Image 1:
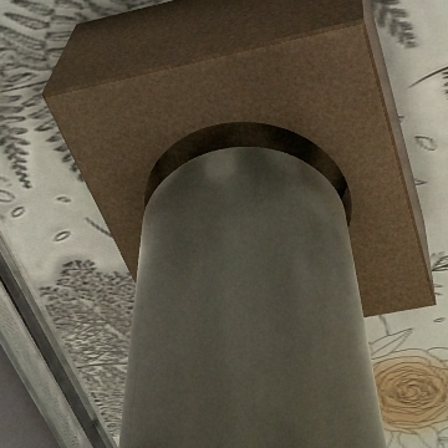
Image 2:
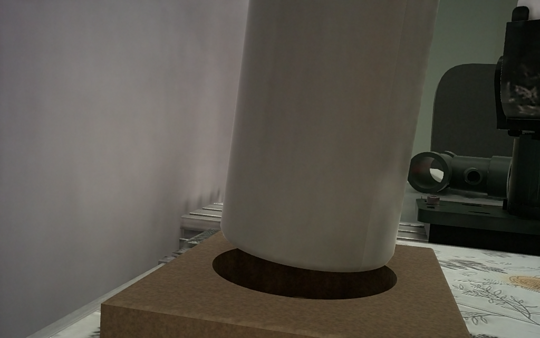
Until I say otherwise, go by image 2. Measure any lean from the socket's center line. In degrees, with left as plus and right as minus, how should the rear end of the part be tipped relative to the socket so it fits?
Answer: +5°

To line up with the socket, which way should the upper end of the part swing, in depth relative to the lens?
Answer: Away from the lens

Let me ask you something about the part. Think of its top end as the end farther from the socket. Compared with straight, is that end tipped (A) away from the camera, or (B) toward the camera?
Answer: B

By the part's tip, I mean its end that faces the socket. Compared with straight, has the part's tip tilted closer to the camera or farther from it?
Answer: Farther from the camera.
